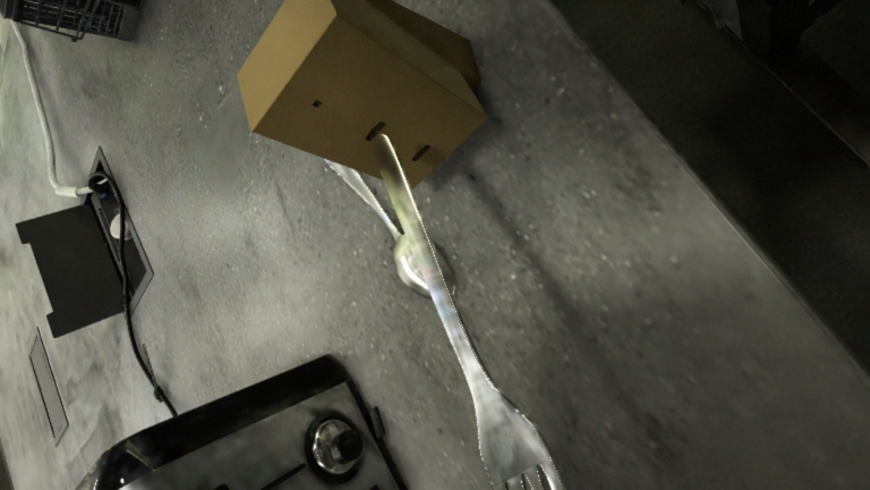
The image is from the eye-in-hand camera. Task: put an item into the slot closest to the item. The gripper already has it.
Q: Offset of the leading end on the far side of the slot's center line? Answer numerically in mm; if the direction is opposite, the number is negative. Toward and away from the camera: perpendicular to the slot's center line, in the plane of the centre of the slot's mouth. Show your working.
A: Leading end at (377, 137), slot at (375, 131)
Gap along the axis ≈ 15.4 mm
Pushed straight in, it lands at (367, 115)
Its miss has a component of 17.2 px toward the camera
Scale that way ≈ 1.51 px/mm
Offset = 17.2 / 1.51 = 11.4 mm
So: -11.4

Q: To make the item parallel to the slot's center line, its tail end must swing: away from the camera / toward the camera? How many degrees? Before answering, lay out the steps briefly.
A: If it were straight, the item would be seen about 47° from end-on
It's seen about 39° from end-on
Its tail end leans 47 - 39 = 8° toward the camera, so its leading end points away from the camera
So: 8° away

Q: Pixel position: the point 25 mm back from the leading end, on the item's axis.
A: (392, 173)

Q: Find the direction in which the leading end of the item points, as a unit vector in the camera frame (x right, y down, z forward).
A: [-0.33, -0.74, 0.58]

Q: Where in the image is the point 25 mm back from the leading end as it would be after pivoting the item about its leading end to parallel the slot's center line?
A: (395, 177)
